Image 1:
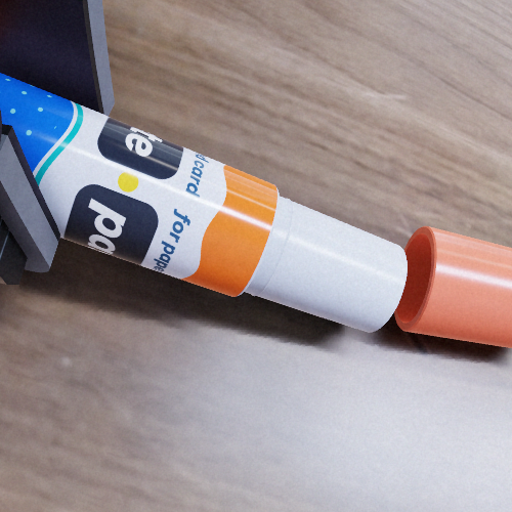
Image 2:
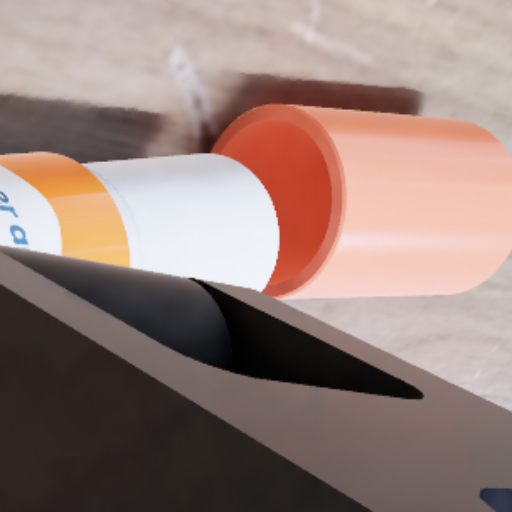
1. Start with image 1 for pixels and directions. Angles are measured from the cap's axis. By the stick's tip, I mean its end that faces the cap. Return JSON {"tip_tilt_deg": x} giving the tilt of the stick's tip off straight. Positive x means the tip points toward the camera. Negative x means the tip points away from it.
{"tip_tilt_deg": -9}
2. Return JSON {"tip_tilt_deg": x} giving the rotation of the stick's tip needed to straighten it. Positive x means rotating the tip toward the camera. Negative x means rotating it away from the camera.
{"tip_tilt_deg": 9}
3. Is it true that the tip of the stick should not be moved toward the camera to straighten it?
No
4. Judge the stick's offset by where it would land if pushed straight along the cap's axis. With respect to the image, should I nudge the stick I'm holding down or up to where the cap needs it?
up
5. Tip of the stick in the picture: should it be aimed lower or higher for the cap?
higher
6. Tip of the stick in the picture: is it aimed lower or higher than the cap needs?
lower
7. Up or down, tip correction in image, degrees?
Up 8°
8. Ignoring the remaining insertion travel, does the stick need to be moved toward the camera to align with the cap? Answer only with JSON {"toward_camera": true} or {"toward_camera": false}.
{"toward_camera": false}
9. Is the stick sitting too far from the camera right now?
No
